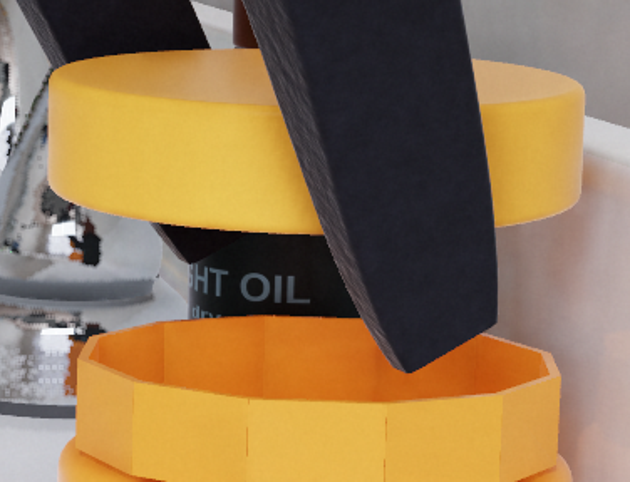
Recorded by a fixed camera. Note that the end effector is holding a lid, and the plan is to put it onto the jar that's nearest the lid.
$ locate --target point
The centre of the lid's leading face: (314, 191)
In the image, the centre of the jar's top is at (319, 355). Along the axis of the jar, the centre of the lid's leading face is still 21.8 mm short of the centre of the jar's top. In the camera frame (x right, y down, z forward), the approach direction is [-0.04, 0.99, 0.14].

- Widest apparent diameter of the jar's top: 481 px
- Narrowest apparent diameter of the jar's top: 86 px
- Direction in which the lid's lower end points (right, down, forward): [-0.03, 0.98, 0.17]
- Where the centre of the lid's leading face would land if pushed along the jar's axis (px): (308, 345)
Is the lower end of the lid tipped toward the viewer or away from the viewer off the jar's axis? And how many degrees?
Away, 2°
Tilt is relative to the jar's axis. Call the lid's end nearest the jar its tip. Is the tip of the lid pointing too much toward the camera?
No
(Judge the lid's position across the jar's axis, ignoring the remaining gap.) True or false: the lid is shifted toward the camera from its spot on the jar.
False
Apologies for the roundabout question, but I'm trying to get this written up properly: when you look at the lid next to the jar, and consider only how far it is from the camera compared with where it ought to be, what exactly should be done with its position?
Move it closer to the camera
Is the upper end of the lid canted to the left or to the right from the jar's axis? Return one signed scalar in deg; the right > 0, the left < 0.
-1
